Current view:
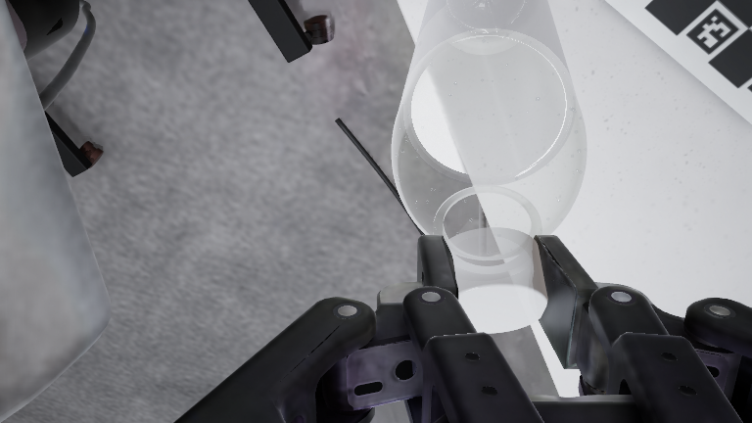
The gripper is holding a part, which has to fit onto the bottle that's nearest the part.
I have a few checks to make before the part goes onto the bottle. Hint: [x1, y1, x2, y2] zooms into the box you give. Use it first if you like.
[360, 170, 560, 370]
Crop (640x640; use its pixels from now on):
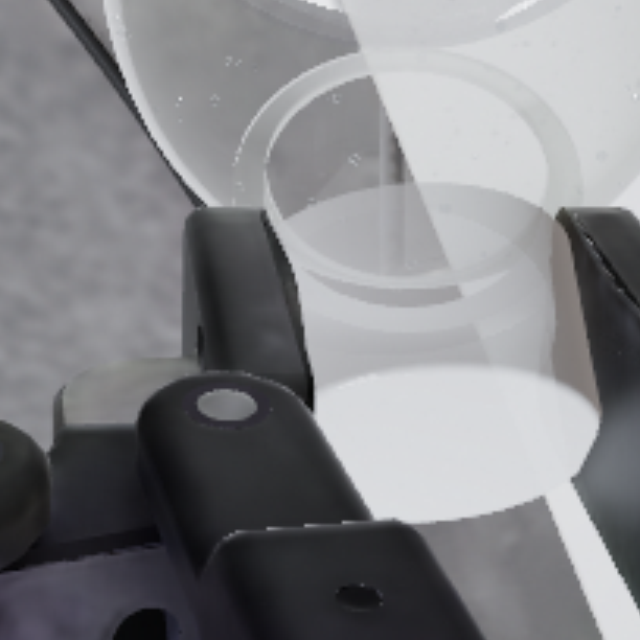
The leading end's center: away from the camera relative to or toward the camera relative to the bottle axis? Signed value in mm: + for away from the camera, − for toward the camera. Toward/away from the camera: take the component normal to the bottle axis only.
-0.5
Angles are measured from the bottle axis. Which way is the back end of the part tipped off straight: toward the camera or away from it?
The back end is tipped away from the camera.
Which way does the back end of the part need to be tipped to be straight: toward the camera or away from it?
The back end needs to be tipped toward the camera.
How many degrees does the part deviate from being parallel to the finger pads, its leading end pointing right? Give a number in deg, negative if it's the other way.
0
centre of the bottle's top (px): (404, 204)
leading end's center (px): (405, 274)
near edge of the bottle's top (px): (404, 57)
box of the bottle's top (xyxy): [231, 58, 583, 335]
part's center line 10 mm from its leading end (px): (417, 372)
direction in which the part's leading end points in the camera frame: [0.00, -0.81, 0.59]
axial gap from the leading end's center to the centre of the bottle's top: 11.2 mm
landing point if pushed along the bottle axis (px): (404, 200)
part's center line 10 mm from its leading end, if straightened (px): (405, 348)
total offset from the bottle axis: 0.5 mm
